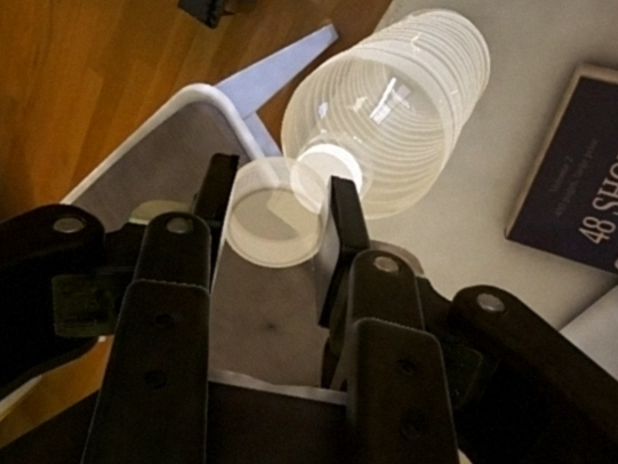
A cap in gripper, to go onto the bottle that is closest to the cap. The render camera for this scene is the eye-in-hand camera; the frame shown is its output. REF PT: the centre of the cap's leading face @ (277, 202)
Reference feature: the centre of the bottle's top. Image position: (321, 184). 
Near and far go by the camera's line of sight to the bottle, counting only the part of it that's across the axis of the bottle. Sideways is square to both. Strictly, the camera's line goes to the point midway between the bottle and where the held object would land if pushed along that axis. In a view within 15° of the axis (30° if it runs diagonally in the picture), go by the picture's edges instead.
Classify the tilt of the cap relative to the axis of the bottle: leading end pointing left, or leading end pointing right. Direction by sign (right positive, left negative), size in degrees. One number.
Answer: -21

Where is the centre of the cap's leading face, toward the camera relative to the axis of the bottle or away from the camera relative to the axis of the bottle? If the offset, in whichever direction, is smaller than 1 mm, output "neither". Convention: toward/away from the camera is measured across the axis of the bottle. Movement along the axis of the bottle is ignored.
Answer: Toward

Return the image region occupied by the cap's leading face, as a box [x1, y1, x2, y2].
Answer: [224, 156, 330, 244]

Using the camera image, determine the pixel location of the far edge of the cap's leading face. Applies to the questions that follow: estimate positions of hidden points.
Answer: (249, 236)

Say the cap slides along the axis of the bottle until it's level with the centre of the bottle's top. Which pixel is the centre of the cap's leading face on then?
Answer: (316, 164)

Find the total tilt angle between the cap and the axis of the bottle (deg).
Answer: 23°
